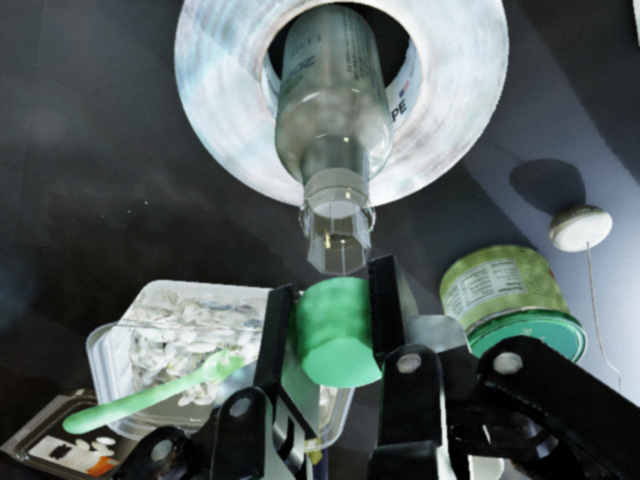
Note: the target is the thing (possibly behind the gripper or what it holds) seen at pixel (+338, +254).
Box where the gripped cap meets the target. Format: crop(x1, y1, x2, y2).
crop(230, 170, 480, 420)
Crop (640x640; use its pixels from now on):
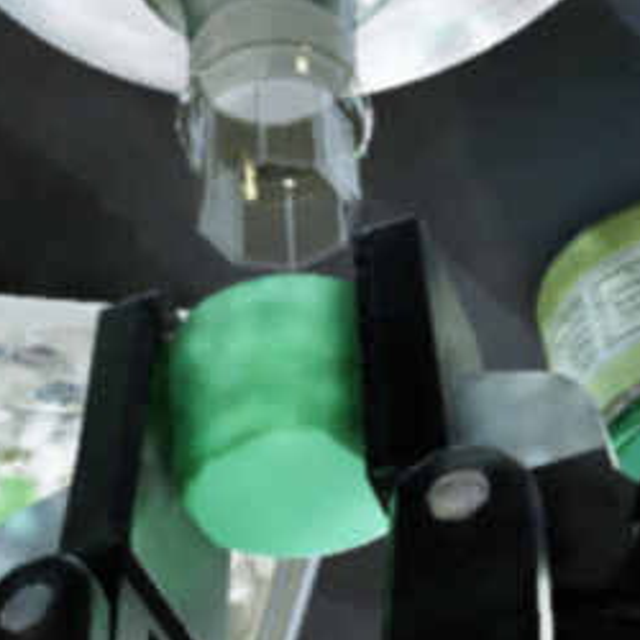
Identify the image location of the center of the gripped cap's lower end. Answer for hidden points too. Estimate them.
[285, 349]
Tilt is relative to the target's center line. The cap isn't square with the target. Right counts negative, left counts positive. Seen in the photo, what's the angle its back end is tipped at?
-3°
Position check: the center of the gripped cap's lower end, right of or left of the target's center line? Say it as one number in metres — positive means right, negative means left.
0.0002
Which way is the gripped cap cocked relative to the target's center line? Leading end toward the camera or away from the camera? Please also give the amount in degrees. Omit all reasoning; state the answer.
3° toward
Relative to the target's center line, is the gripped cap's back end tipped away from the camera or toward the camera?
away
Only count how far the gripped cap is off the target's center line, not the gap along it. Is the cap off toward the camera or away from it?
toward
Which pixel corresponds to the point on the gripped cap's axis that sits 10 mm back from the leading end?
[293, 425]
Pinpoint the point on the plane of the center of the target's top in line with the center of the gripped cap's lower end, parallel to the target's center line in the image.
[279, 194]
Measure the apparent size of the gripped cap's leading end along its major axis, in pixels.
232
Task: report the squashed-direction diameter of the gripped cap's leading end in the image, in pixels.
145
